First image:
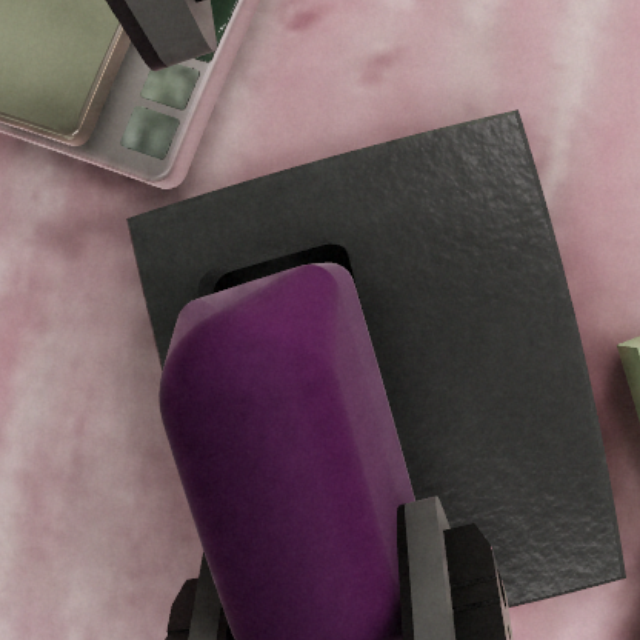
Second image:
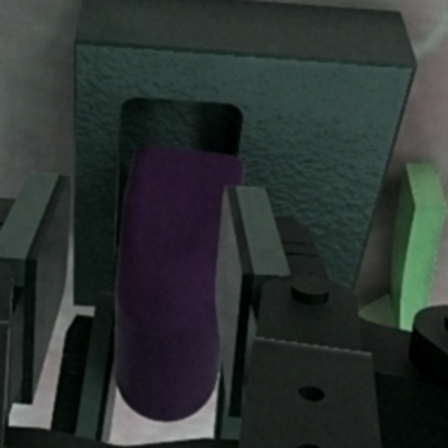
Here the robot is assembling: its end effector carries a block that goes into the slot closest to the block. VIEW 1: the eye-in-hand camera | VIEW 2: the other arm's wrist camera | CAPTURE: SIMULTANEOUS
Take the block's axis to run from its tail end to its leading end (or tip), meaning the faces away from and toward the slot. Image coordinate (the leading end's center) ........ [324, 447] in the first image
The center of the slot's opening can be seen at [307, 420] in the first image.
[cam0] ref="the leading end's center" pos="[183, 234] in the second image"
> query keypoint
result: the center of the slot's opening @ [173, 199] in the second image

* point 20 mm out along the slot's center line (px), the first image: [289, 435]
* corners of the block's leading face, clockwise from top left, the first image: [205, 299], [347, 256], [439, 588], [303, 613]
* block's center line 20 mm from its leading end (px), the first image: [298, 480]
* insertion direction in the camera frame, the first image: [0.16, -0.05, 0.99]
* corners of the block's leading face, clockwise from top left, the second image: [133, 142], [246, 154], [226, 312], [130, 300]
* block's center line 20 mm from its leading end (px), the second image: [174, 296]
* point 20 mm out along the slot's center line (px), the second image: [171, 254]
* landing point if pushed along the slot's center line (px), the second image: [184, 213]
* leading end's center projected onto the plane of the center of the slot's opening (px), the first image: [329, 440]
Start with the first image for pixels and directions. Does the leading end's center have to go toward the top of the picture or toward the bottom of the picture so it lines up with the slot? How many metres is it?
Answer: 0.0038 m up
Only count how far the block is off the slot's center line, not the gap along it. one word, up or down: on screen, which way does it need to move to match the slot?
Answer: up
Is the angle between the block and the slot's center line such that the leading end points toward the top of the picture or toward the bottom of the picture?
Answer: up
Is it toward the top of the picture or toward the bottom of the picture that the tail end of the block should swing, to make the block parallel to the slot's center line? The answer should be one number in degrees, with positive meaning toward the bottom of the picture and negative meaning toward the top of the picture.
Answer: -6
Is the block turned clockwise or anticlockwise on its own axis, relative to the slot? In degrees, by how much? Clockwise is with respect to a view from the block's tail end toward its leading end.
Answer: 1° anticlockwise
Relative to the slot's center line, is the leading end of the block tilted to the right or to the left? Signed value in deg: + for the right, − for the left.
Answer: 4
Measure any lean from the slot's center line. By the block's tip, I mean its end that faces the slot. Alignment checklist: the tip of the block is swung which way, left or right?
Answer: right
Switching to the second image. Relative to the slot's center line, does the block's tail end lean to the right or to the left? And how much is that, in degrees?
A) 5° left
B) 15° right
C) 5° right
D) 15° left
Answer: A
